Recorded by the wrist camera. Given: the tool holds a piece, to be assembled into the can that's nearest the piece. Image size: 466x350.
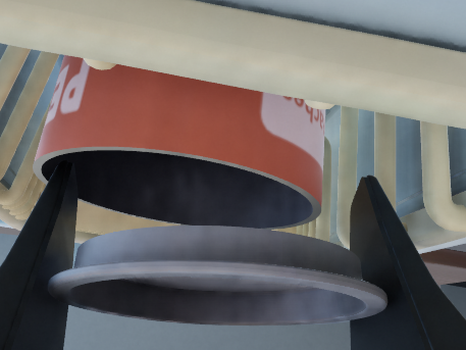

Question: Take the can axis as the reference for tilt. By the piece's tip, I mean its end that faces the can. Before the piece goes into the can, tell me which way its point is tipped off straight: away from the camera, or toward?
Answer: Away

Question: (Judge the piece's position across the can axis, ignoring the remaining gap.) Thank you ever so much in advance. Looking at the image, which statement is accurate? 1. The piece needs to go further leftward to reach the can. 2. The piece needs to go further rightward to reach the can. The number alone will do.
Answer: 1

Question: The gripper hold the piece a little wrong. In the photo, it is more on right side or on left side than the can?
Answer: Right side

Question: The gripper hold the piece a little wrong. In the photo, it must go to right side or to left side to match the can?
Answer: Left side

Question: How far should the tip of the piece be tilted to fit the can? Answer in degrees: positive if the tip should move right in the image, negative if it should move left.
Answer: +5°

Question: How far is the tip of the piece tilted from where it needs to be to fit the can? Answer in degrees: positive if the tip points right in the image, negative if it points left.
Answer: -5°
